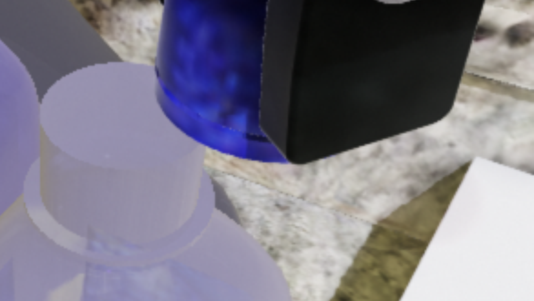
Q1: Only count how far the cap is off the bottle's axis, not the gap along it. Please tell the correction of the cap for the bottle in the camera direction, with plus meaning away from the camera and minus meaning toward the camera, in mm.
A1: +2 mm
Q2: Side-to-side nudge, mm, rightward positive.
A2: -19 mm
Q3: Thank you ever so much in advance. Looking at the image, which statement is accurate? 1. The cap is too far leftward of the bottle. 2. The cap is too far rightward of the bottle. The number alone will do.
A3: 2
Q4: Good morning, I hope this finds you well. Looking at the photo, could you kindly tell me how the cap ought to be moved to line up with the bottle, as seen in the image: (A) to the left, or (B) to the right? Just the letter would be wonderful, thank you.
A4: A
